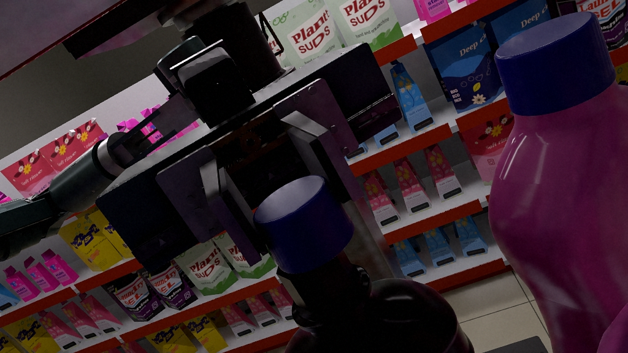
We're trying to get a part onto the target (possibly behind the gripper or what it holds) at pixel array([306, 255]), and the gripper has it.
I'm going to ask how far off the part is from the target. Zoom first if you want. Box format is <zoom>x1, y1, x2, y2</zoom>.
<zoom>240, 170, 390, 320</zoom>
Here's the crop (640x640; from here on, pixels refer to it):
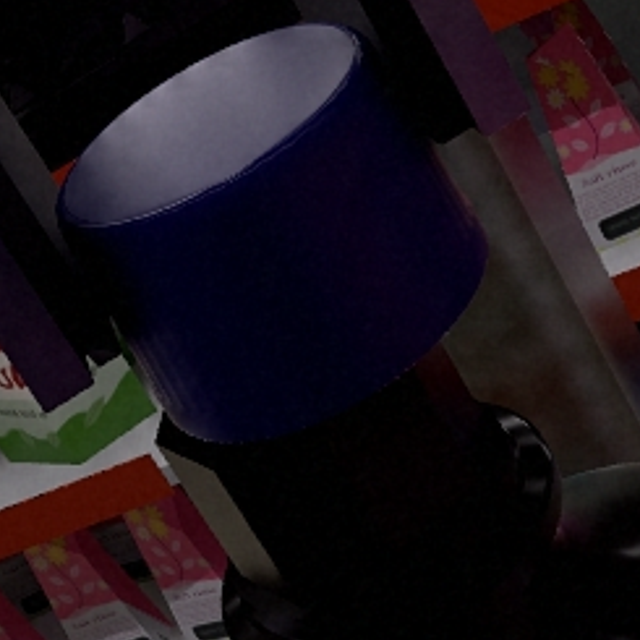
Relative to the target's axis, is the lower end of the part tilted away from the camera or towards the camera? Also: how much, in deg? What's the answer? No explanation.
towards, 1°
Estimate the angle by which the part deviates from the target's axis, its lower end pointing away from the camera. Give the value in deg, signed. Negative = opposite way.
-1
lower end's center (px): [324, 315]
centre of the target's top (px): [282, 364]
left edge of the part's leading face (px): [167, 413]
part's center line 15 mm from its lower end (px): [232, 162]
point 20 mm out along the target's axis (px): [157, 161]
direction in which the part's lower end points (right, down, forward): [0.46, 0.82, 0.34]
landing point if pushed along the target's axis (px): [335, 333]
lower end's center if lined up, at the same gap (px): [271, 346]
